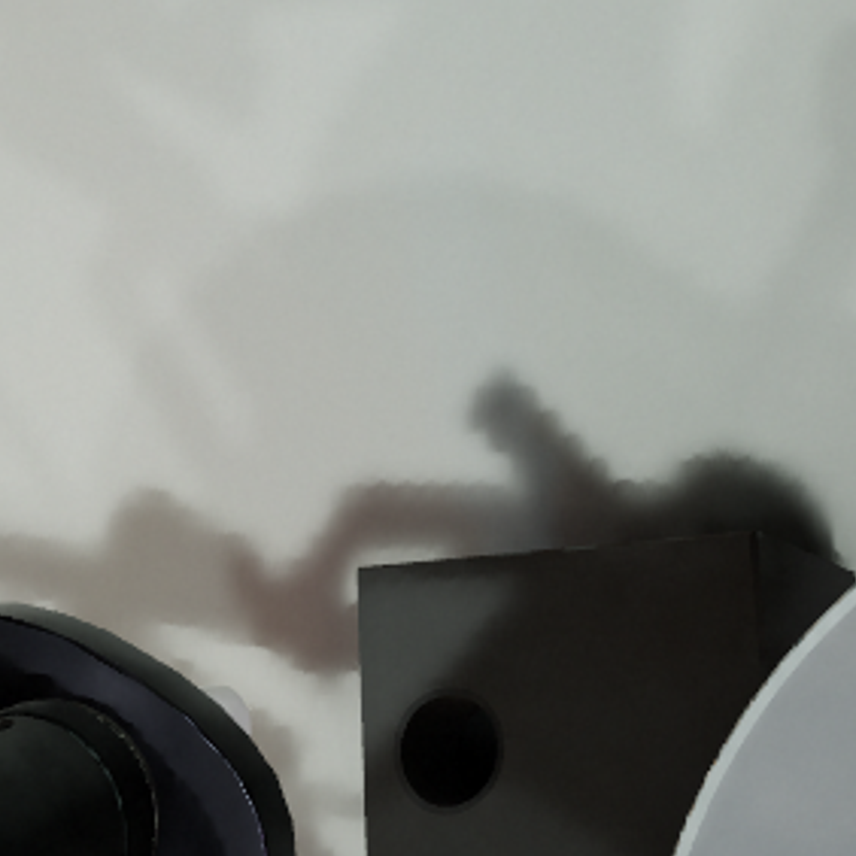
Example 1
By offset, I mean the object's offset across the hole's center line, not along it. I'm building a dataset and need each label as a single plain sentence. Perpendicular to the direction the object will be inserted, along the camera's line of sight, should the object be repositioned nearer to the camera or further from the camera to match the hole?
It should be repositioned nearer to the camera.
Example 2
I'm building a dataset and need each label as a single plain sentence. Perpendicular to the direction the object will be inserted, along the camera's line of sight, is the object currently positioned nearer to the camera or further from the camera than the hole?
It is positioned further from the camera.
